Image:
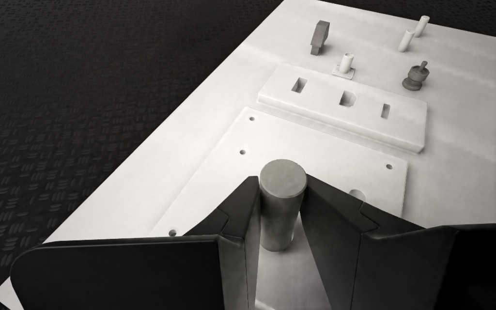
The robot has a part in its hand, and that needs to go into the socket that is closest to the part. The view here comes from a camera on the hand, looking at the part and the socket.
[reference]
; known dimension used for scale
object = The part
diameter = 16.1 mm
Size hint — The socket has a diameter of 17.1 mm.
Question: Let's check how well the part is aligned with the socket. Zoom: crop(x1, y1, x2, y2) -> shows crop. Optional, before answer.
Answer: crop(200, 150, 340, 290)
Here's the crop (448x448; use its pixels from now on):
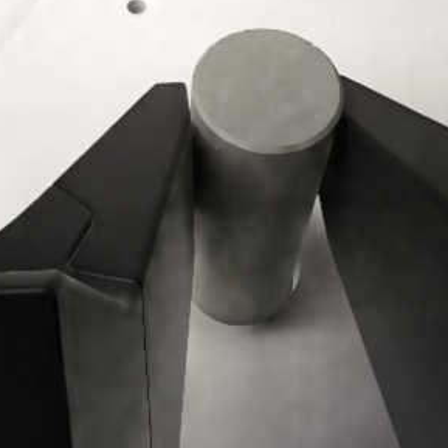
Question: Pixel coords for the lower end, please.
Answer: (236, 273)
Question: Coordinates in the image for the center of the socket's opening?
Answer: (244, 258)
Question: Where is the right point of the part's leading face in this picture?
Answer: (289, 288)
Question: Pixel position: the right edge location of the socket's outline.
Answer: (299, 274)
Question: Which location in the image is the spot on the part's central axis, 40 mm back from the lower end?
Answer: (259, 132)
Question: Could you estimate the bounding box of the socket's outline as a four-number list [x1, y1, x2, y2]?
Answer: [188, 206, 299, 313]
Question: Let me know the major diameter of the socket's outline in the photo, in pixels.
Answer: 114 px
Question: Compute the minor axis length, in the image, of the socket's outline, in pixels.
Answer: 104 px
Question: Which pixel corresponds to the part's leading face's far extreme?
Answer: (248, 226)
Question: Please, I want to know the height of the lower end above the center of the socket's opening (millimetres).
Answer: 1 mm
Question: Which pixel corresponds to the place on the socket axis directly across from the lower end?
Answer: (245, 254)
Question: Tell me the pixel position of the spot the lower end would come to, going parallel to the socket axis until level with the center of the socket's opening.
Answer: (235, 277)
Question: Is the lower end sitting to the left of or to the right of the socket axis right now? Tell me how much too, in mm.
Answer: left, 1 mm
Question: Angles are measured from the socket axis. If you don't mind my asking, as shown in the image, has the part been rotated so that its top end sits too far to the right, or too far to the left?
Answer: Its top end sits 2° too far to the left.
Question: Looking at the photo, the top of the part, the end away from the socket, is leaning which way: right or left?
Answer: left
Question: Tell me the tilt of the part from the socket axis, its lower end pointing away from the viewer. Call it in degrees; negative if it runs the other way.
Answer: 0
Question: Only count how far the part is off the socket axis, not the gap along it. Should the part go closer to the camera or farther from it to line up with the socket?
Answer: Farther
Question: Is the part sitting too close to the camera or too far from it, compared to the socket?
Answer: Too close
